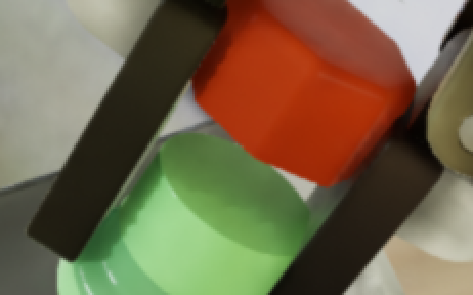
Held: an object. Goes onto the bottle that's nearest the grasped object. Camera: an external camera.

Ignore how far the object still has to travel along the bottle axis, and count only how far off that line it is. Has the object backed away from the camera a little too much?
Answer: Yes

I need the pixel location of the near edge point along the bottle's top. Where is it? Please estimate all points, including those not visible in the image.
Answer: (213, 230)

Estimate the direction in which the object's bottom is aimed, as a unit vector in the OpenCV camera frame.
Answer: [-0.52, 0.72, 0.46]

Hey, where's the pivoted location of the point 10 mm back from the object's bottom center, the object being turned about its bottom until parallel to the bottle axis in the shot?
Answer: (319, 51)

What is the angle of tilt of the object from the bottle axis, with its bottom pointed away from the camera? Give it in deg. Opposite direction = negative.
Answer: -0.4

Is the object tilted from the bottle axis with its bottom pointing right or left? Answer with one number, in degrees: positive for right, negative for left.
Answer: 0.0

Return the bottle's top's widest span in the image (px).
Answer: 181 px

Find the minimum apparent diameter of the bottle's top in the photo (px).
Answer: 87 px

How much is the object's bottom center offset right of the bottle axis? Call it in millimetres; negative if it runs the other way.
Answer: -1.6

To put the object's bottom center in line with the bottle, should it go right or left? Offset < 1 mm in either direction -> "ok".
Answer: Right

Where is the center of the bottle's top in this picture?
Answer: (239, 191)

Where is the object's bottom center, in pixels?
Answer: (274, 116)

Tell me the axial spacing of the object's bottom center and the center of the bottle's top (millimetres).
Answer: 10.1 mm

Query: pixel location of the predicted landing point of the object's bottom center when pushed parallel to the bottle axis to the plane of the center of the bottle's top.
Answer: (232, 178)
